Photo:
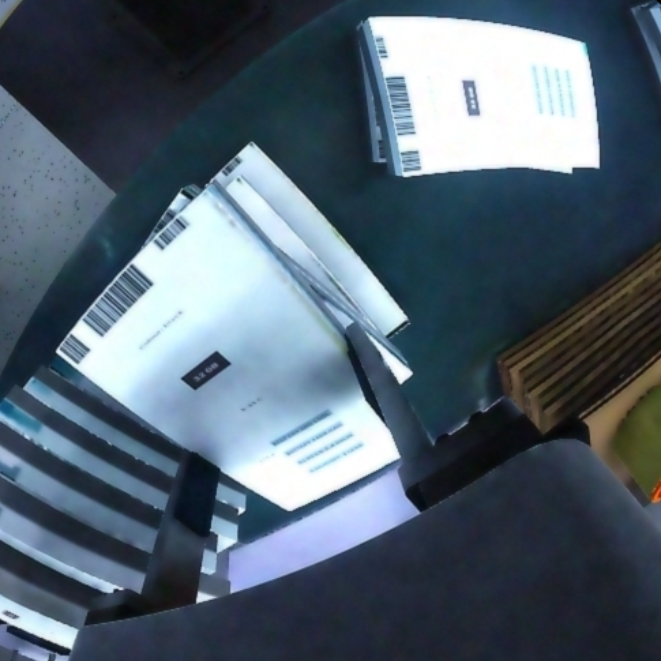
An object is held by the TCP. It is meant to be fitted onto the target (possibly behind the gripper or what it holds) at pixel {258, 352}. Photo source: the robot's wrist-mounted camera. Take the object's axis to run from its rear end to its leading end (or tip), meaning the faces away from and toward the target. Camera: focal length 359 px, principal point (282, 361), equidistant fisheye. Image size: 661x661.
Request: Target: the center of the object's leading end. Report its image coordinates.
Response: (259, 372)
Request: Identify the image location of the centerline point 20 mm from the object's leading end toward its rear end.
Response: (260, 401)
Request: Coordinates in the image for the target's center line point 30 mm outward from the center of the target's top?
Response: (257, 387)
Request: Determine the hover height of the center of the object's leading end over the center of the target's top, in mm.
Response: 18.1 mm
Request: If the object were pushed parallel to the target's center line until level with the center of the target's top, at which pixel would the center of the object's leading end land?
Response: (259, 352)
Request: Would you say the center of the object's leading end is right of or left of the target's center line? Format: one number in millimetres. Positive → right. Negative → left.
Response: 0.9
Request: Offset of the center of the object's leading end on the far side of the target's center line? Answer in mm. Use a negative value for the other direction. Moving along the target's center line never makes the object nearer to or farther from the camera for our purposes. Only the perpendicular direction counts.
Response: -0.1
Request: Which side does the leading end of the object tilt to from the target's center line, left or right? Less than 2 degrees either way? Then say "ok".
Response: ok
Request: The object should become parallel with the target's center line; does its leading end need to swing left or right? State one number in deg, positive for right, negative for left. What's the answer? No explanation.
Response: 1
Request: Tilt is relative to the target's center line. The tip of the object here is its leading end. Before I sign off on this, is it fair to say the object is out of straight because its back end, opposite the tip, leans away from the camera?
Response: Yes
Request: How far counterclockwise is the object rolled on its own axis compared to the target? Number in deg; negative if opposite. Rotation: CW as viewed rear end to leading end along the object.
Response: -11
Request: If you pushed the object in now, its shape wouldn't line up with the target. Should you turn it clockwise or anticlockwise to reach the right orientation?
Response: Turn it anticlockwise.
